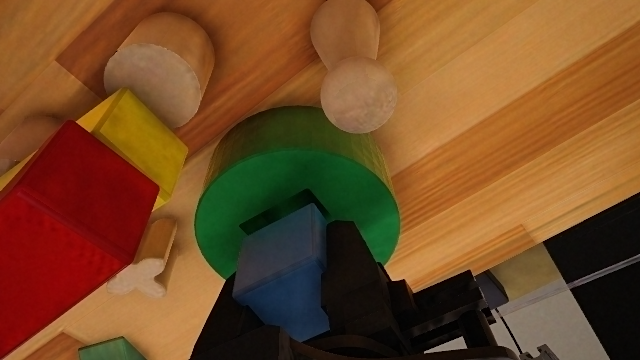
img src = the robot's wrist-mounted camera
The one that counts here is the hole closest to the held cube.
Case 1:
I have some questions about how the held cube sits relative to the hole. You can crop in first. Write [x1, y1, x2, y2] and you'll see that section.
[120, 60, 420, 360]
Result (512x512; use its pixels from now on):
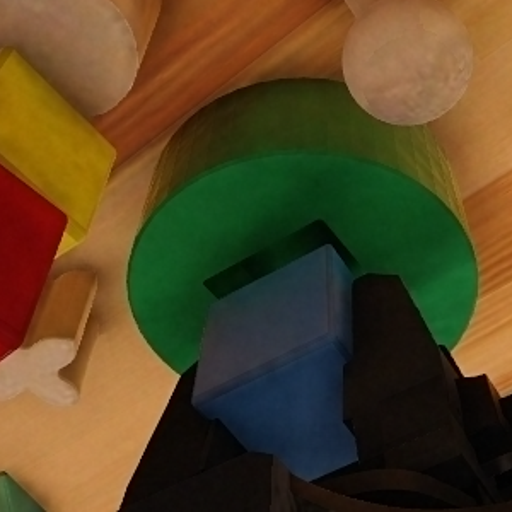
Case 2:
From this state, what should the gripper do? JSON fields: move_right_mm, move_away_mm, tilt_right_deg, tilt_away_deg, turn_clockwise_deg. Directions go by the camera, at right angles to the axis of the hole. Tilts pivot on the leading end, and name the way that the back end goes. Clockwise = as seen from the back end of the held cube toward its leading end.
{"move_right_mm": -0.8, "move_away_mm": 5.9, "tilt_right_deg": 0, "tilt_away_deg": 6, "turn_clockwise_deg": -3}
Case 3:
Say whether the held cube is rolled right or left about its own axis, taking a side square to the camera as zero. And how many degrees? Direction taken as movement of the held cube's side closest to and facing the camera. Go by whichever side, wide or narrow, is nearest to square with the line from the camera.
31° left
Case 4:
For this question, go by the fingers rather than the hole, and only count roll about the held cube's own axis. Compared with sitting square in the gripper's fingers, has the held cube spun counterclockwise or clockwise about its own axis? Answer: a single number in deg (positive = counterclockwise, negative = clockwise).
1
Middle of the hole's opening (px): (304, 299)
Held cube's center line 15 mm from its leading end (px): (307, 375)
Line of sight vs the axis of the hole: 42°
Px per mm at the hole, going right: 4.5
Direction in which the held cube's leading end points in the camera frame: [-0.04, -0.50, 0.87]
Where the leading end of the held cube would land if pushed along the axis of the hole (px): (307, 279)
